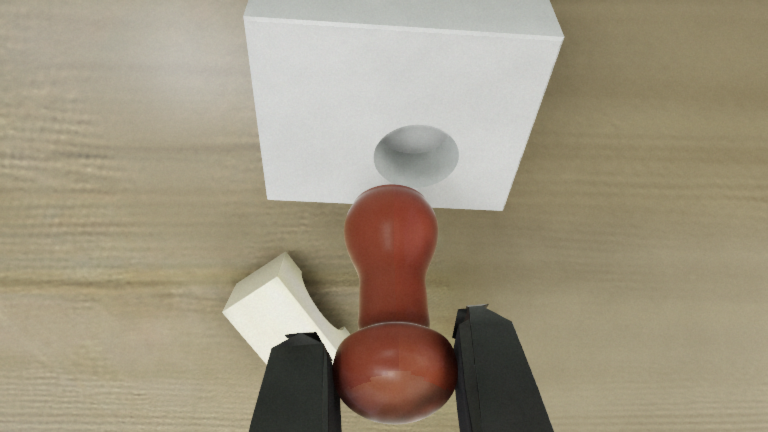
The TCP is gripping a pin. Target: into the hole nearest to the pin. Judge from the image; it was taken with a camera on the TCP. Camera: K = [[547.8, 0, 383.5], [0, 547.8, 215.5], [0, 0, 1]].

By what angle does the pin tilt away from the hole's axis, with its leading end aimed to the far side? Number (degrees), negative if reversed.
-1
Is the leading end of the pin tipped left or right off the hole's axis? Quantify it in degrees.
left, 1°
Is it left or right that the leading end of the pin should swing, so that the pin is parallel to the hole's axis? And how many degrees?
right, 1°
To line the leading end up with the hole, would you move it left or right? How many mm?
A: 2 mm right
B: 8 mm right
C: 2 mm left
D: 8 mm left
B
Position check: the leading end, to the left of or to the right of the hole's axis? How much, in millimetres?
left, 8 mm
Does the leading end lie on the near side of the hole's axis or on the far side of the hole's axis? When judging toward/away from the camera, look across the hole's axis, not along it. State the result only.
near side
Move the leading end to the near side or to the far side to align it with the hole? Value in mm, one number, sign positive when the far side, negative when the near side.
3
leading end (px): (390, 209)
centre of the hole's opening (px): (416, 158)
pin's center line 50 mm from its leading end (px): (395, 380)
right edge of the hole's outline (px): (458, 156)
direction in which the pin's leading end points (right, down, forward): [-0.01, -0.77, 0.64]
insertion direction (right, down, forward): [0.00, -0.75, 0.66]
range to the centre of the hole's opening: 17.2 cm
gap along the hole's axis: 24 mm
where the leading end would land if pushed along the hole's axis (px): (389, 152)
